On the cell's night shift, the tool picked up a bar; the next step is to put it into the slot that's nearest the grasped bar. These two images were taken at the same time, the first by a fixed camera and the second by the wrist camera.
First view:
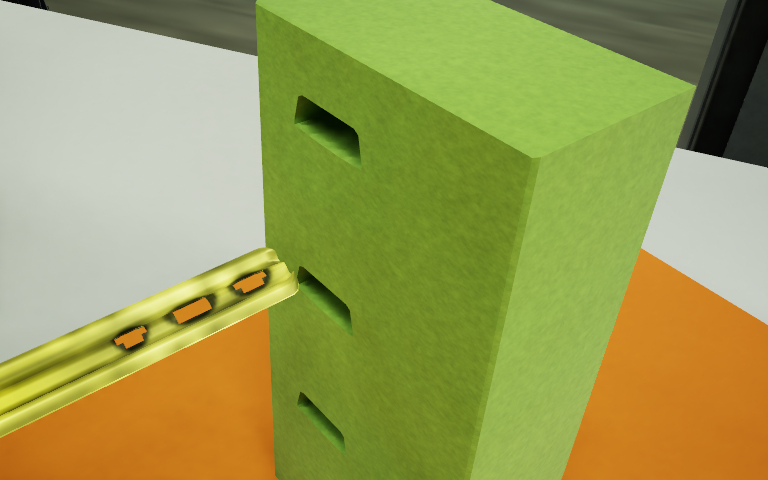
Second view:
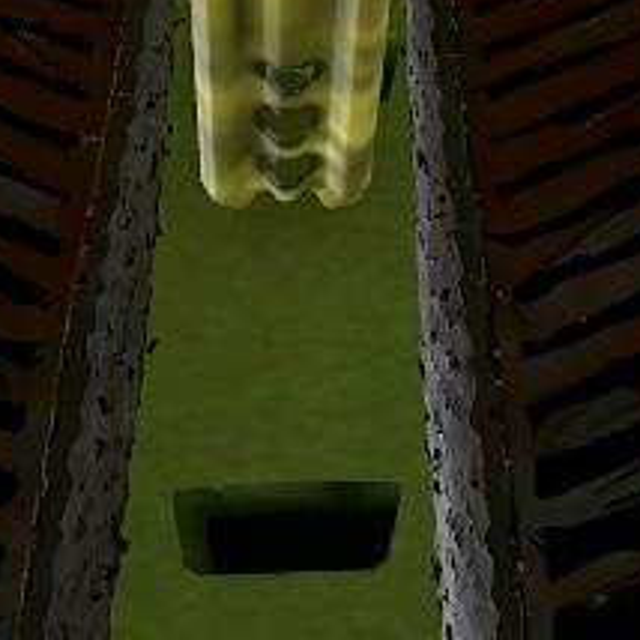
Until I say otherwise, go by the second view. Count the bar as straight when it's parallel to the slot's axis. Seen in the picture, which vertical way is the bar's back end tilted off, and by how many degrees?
Up, 6°
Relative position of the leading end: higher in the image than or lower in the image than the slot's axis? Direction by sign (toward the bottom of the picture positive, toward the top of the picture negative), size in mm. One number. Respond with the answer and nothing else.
13
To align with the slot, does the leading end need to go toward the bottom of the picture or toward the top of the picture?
up
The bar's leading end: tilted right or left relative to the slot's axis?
left
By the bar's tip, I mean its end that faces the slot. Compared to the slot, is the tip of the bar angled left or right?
Left.
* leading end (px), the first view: (284, 264)
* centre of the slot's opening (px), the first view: (323, 298)
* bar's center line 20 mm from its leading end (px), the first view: (179, 313)
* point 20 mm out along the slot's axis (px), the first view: (234, 342)
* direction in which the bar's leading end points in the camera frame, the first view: [0.81, -0.39, 0.43]
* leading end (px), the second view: (286, 197)
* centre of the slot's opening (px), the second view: (295, 69)
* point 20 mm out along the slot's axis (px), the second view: (274, 9)
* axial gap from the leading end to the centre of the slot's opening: 9 mm
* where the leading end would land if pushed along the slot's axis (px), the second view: (294, 217)
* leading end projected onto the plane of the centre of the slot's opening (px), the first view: (323, 246)
